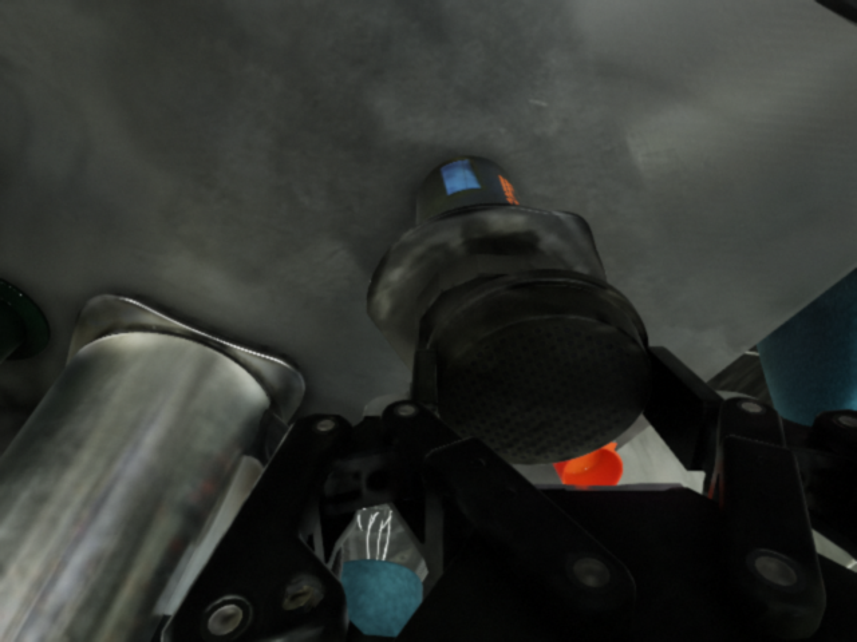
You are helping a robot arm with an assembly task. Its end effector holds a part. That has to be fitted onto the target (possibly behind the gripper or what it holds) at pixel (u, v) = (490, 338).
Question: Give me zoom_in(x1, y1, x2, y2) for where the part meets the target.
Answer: zoom_in(320, 100, 750, 530)
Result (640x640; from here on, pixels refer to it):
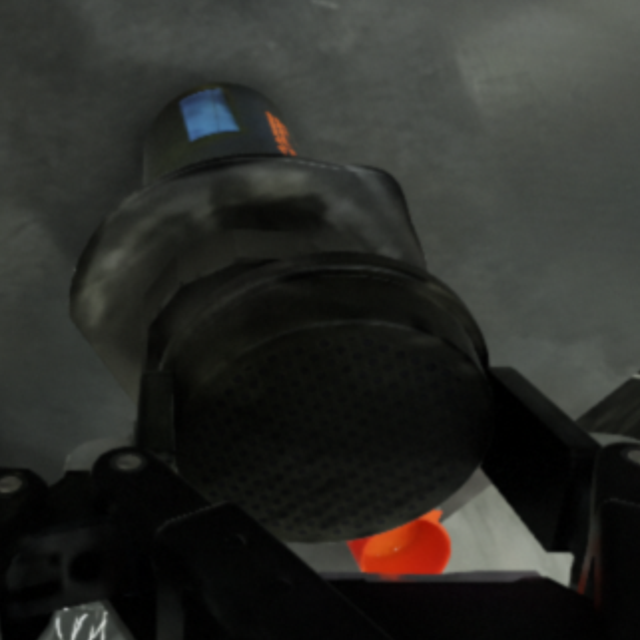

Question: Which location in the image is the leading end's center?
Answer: (317, 388)

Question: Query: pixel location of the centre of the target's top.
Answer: (253, 354)

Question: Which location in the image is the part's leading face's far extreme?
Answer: (336, 489)

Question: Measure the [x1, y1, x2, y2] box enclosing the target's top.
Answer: [141, 257, 369, 434]

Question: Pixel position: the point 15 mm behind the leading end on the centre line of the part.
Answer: (329, 436)

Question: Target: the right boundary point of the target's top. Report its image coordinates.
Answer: (369, 329)

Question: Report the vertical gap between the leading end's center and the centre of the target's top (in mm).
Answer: 30.6 mm

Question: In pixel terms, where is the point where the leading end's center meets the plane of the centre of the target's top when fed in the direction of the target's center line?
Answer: (296, 311)

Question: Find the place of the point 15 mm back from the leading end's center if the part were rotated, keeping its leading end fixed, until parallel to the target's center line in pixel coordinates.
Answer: (330, 434)

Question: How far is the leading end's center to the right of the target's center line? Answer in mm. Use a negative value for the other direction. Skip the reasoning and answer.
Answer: 13.7

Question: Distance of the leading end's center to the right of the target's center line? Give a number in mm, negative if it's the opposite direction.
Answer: 13.7

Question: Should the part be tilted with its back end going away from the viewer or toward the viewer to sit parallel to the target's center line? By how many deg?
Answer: Toward, 1.4 deg

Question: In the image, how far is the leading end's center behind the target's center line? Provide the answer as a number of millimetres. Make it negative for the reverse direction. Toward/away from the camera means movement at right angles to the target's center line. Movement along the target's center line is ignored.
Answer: -11.3

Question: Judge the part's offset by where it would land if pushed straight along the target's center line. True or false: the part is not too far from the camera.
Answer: True
